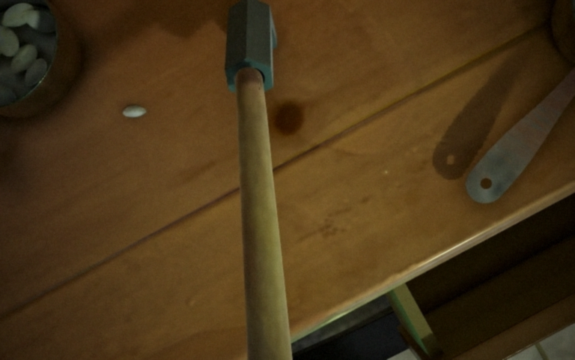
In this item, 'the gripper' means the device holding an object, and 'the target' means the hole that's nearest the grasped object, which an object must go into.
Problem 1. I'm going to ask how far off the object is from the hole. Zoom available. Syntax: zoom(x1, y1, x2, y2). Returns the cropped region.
zoom(170, 40, 300, 170)
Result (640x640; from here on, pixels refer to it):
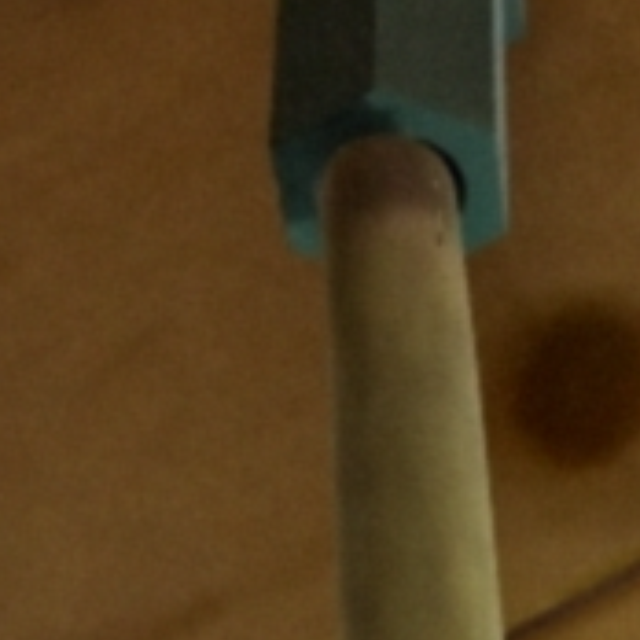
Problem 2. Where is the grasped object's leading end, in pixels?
[385, 173]
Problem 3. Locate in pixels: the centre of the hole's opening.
[390, 192]
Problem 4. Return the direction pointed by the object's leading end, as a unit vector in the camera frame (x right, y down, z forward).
[-0.10, -0.73, 0.67]
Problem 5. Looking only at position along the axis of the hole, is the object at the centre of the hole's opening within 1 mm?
no
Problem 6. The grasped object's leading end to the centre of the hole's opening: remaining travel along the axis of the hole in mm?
5.4 mm
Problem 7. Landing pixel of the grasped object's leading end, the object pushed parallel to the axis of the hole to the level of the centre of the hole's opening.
[386, 133]
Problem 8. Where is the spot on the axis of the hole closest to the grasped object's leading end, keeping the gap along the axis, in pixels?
[389, 232]
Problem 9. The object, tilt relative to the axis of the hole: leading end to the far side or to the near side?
far side
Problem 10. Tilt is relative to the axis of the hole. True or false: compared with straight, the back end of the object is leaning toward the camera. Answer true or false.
true
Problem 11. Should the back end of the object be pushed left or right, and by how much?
Left, 3°
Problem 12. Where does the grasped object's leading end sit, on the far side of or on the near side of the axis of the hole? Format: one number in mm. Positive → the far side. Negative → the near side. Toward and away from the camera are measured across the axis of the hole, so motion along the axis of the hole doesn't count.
-6.6
